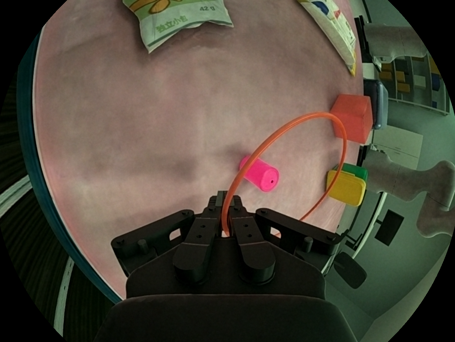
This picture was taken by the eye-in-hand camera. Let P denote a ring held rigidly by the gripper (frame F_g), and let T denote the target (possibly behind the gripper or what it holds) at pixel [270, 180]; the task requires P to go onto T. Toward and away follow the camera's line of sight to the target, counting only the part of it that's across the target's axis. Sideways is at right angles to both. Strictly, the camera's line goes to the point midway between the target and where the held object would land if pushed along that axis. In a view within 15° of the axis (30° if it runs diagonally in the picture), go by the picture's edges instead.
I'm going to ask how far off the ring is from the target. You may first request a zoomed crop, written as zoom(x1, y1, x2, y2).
zoom(150, 70, 390, 310)
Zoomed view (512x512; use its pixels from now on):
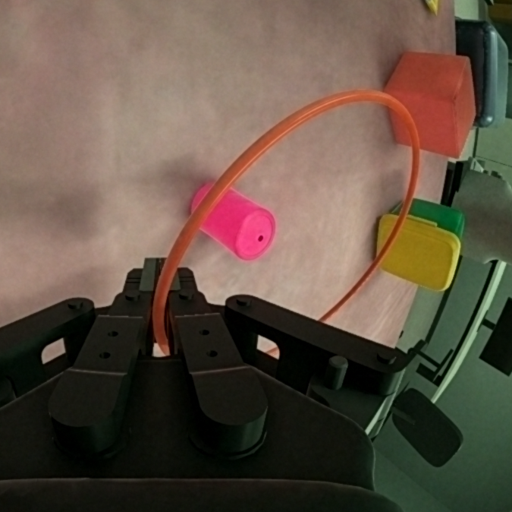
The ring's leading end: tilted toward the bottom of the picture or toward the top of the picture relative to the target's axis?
Up
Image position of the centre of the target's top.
[256, 235]
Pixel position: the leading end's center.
[311, 257]
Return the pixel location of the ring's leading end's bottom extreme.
[207, 367]
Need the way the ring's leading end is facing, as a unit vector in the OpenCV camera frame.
[-0.39, -0.55, 0.74]
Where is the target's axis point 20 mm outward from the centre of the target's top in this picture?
[284, 251]
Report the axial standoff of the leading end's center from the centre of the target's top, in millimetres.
35.9 mm
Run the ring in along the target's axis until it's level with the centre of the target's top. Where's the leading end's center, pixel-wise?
[258, 228]
